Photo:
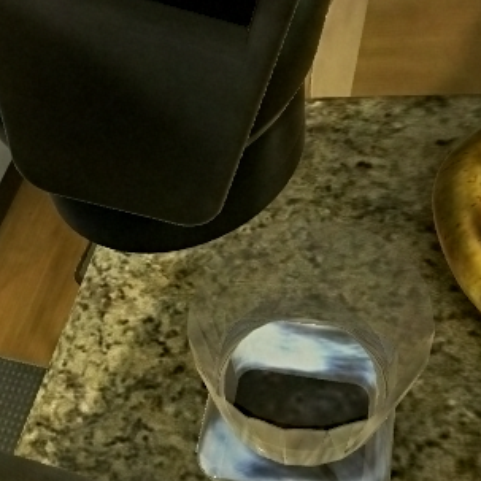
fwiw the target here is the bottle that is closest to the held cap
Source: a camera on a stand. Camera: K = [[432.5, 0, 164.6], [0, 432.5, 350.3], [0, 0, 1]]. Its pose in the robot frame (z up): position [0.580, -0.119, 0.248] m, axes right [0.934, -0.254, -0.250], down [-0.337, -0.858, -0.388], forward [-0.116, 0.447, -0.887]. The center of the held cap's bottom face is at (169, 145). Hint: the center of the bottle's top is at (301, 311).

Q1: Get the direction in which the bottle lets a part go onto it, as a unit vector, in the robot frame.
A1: [0.00, 0.00, -1.00]
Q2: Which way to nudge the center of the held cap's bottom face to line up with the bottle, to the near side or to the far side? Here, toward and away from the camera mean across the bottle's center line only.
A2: Near side
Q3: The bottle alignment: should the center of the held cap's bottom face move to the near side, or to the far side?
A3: Near side
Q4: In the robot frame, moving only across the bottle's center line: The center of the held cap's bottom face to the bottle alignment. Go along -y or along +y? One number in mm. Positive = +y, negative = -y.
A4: -32.0
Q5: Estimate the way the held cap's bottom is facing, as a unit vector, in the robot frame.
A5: [-0.02, 0.01, -1.00]
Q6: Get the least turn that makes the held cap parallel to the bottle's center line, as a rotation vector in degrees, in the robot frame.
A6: [-1, -1, 0]
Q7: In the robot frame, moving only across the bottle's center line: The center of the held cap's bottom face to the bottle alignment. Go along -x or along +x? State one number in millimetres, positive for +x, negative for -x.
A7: 12.5
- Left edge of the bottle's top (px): (187, 331)
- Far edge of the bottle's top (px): (281, 220)
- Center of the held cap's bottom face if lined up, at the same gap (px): (305, 252)
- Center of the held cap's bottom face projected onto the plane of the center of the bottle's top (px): (189, 213)
